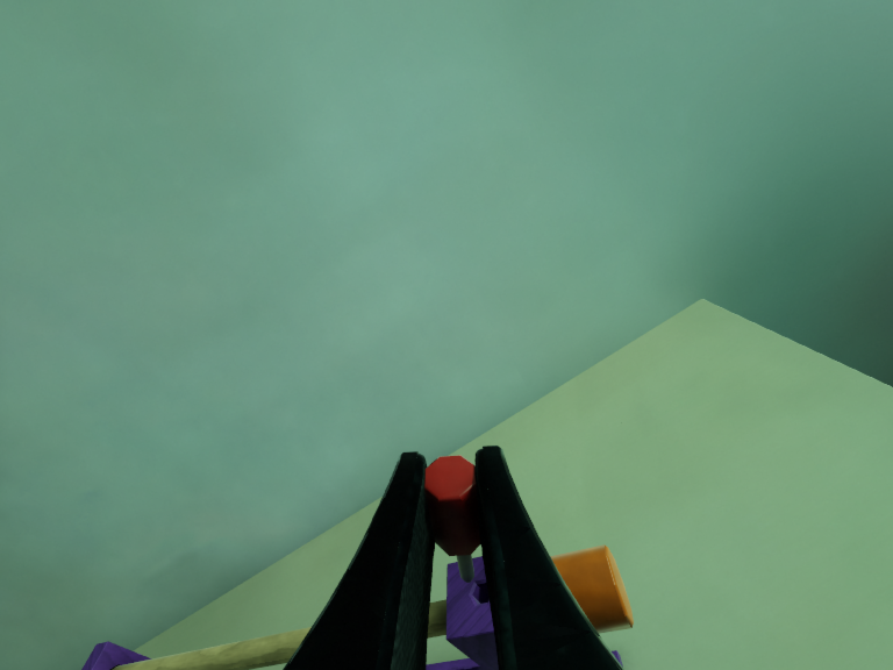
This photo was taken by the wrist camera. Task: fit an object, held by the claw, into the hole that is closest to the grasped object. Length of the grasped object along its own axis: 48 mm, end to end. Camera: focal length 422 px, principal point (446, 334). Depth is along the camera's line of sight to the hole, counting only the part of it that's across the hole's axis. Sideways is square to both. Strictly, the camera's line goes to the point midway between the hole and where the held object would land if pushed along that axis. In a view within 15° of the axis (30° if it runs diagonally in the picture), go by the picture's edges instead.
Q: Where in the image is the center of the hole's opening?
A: (480, 592)
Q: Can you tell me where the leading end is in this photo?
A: (468, 579)
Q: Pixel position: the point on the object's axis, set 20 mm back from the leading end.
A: (461, 541)
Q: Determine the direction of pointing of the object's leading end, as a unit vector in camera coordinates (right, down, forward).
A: [0.12, 0.83, 0.55]
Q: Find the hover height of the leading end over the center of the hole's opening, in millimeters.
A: 9
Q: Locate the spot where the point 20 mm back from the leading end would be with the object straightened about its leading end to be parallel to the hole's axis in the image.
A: (437, 548)
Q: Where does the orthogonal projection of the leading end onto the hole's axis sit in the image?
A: (467, 579)
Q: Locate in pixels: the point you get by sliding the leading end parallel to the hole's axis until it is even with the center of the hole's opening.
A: (481, 592)
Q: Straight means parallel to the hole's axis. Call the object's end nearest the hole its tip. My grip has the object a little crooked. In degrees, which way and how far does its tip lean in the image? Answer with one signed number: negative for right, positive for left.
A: 16°
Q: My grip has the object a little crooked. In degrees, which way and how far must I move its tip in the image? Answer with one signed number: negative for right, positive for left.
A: -16°
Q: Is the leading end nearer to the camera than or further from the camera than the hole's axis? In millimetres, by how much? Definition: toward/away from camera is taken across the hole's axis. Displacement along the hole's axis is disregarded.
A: 0 mm
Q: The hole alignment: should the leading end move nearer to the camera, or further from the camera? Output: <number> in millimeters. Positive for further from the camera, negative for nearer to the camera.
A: 0
